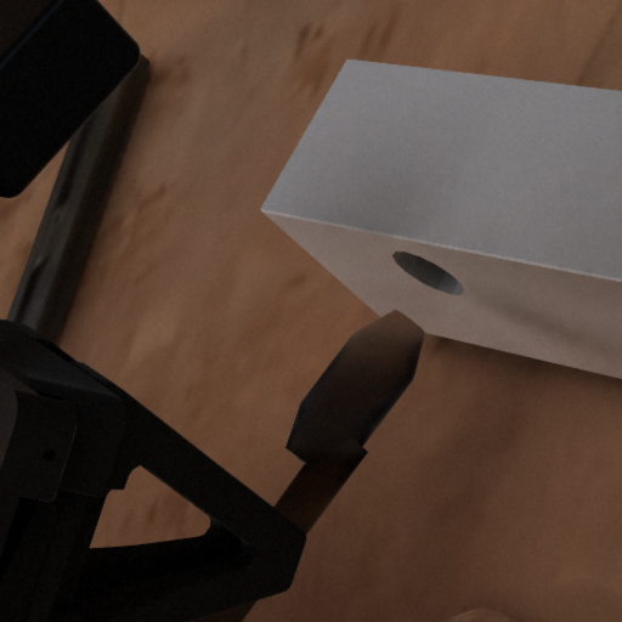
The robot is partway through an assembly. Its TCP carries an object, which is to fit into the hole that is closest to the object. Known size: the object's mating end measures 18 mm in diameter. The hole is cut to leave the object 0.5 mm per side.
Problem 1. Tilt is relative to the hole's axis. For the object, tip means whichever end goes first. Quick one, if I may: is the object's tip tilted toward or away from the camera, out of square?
Toward
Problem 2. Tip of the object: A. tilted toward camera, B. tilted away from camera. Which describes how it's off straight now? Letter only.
A
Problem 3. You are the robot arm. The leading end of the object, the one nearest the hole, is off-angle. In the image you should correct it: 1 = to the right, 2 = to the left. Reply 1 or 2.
2
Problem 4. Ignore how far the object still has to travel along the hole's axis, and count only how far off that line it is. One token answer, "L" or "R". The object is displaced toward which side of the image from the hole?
R
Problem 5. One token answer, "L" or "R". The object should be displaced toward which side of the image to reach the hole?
L
